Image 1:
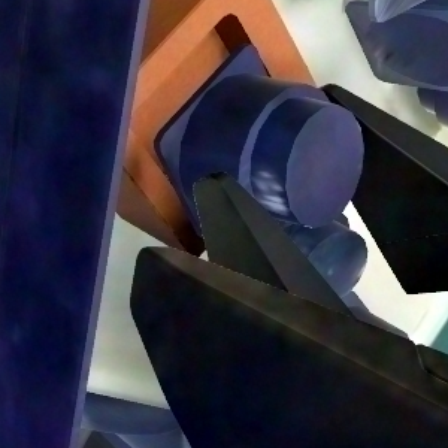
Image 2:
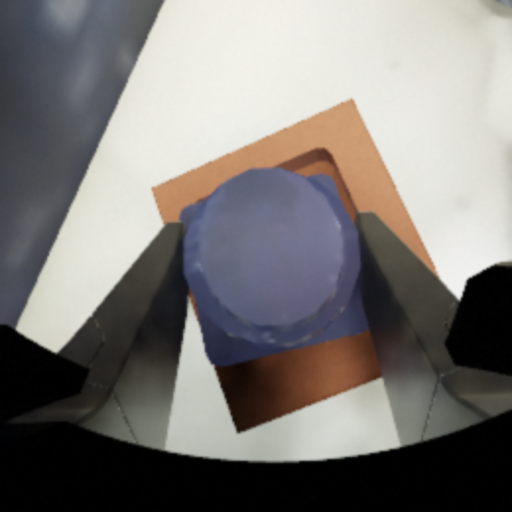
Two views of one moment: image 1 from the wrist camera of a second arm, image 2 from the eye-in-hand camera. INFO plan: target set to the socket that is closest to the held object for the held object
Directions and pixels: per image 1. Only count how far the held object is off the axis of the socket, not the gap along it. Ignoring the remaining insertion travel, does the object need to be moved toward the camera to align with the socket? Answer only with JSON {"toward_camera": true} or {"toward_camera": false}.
{"toward_camera": true}
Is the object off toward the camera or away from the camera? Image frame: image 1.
away from the camera
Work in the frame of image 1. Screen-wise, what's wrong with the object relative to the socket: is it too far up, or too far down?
It's too far down on the screen.
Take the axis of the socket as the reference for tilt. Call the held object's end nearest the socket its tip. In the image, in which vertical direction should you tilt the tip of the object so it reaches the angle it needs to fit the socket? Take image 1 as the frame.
Up
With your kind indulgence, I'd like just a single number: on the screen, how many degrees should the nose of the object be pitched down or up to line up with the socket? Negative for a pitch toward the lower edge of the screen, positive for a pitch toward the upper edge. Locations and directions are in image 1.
+8°
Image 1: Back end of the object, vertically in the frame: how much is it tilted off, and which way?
8°, up
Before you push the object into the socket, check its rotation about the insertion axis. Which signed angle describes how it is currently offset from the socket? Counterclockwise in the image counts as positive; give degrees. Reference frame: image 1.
-8°
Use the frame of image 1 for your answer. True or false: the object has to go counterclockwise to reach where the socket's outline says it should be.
True.
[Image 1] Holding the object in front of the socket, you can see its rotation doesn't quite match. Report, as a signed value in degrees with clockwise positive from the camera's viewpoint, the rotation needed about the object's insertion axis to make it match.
-8 degrees
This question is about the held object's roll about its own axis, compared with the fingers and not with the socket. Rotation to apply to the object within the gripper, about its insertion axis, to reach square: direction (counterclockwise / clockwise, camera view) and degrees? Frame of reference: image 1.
clockwise, 11°
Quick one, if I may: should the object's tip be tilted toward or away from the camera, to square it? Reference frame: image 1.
Away
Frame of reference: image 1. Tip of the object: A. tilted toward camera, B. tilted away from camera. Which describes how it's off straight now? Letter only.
A
